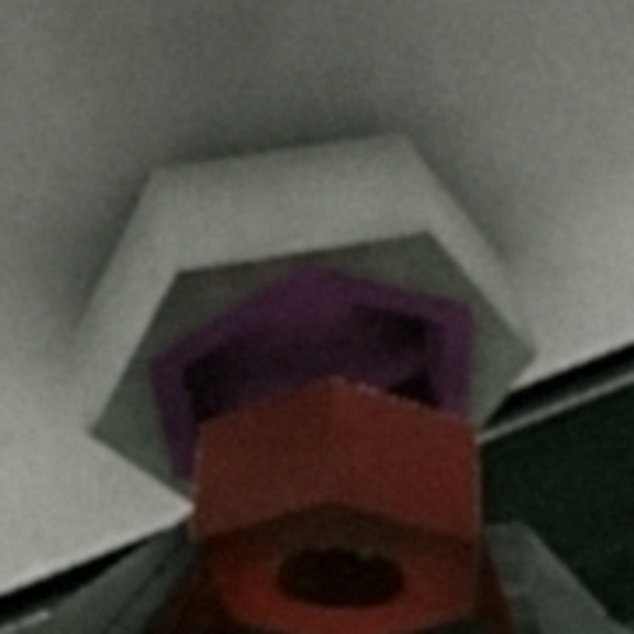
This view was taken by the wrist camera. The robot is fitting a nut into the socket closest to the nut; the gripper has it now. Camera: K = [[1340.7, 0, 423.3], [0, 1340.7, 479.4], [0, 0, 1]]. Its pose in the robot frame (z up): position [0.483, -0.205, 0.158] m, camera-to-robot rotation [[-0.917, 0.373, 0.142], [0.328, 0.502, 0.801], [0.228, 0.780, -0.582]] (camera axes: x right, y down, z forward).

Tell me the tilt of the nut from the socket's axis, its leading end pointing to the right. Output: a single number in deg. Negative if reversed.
14

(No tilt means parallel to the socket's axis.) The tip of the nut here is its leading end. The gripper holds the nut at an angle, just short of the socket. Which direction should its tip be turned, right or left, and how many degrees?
Left, 14 degrees

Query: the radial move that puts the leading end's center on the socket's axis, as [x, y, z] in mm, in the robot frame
[0.9, 0.3, 0.0]

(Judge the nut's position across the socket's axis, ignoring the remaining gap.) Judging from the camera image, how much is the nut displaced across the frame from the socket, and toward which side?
1 mm toward the right

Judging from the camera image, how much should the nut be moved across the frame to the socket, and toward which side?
1 mm toward the left

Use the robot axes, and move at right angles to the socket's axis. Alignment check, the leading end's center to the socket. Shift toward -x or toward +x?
+x

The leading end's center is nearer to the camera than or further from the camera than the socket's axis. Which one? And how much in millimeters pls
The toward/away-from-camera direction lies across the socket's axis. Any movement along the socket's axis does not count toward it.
0 mm

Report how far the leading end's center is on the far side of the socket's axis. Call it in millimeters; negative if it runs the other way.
0

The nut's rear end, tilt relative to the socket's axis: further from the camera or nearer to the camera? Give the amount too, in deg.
4 degrees further

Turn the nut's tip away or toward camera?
away
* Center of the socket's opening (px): (318, 395)
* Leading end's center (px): (342, 464)
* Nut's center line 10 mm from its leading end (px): (339, 547)
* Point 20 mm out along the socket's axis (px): (353, 540)
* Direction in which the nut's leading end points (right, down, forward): [0.00, -0.85, 0.52]
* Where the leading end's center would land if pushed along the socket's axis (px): (324, 391)
